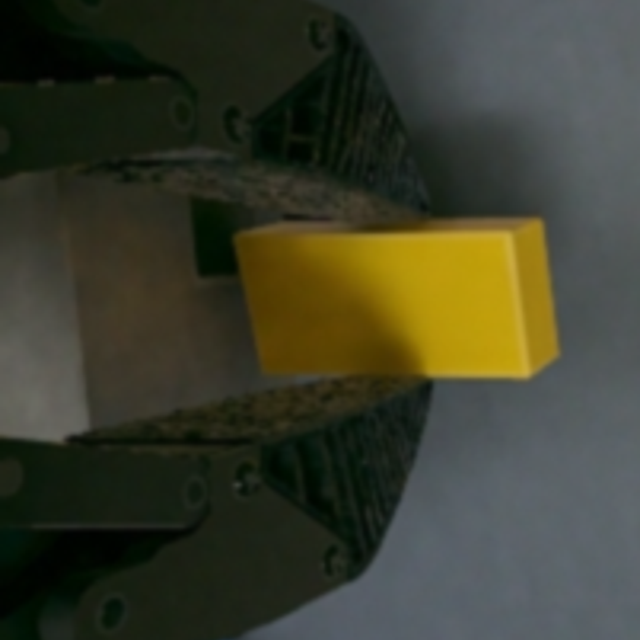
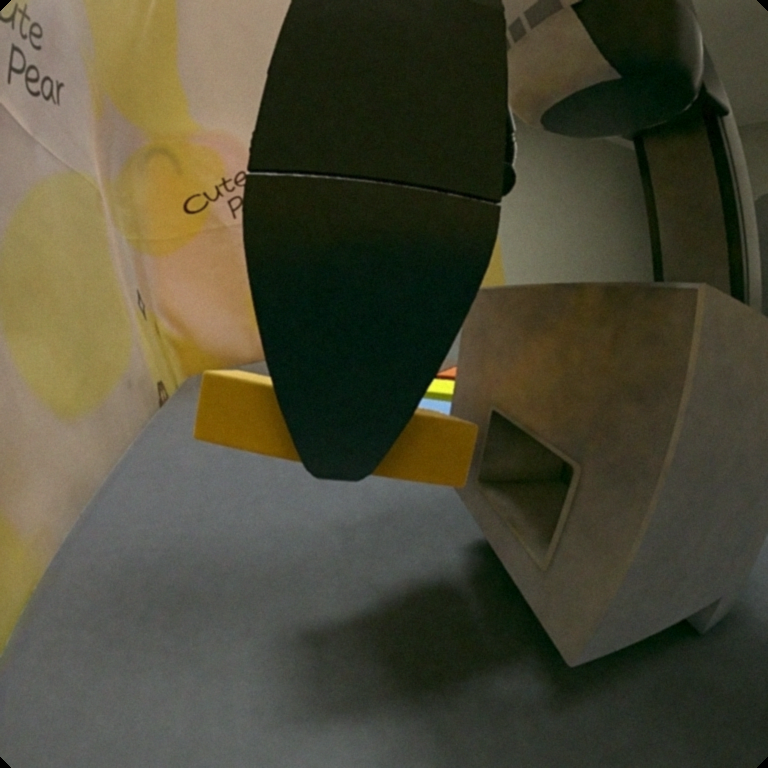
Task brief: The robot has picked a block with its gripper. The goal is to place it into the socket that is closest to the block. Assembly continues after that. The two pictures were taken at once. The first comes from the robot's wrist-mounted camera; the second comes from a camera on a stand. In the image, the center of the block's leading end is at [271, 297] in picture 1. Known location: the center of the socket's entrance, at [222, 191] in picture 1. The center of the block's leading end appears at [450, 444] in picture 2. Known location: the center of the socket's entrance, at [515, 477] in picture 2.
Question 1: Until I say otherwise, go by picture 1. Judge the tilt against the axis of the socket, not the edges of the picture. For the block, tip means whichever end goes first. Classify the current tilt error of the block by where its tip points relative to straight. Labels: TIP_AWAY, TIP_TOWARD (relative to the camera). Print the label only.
TIP_AWAY
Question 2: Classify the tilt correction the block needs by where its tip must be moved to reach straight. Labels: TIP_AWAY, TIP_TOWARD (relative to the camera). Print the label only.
TIP_TOWARD
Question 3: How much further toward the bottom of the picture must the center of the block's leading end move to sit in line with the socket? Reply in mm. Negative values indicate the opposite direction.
-21.2
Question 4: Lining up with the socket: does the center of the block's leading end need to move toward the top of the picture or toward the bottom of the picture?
up
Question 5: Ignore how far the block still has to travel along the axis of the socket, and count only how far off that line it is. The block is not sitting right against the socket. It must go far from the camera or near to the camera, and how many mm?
Near to the camera, by 1.4 mm.
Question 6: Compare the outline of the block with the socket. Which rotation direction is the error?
Counterclockwise
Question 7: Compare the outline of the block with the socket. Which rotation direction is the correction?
Clockwise
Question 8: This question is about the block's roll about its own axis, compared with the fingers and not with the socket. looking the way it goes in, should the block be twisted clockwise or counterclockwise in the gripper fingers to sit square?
clockwise
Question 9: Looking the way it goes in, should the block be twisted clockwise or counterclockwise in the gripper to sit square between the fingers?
It should be twisted clockwise in the gripper.
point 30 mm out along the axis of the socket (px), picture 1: [370, 187]
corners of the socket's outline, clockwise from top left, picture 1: [180, 98], [246, 112], [260, 274], [197, 278]
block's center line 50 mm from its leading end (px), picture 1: [500, 297]
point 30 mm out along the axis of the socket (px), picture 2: [367, 475]
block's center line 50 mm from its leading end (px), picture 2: [246, 406]
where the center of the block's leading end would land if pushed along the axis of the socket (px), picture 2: [477, 445]
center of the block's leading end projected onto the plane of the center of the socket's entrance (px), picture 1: [237, 298]
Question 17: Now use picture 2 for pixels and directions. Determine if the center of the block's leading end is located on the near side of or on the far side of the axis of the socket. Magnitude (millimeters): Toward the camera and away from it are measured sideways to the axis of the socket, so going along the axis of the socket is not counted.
far side, 20.1 mm
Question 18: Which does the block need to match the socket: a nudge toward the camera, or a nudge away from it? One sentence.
It needs a nudge toward the camera.
